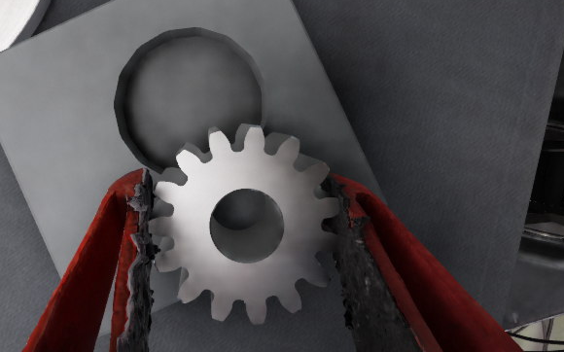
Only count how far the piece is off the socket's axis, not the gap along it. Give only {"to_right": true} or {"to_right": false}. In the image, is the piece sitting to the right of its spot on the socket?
{"to_right": true}
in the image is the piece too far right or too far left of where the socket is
too far right
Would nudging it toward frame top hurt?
No
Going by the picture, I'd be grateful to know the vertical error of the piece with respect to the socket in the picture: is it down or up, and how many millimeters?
Down, 26.8 mm
